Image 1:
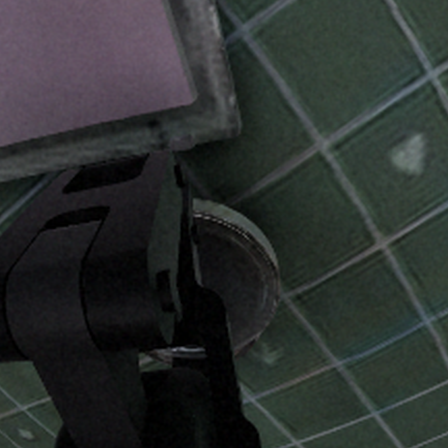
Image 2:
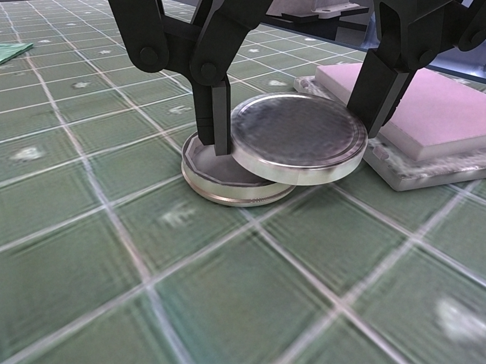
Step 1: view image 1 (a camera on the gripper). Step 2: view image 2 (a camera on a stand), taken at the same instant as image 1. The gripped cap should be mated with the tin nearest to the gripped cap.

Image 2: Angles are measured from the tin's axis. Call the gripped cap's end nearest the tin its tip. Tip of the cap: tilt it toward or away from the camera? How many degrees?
Toward, 4°
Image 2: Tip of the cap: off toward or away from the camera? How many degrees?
Away, 4°
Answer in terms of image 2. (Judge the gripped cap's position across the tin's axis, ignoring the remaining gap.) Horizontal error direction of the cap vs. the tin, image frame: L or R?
R
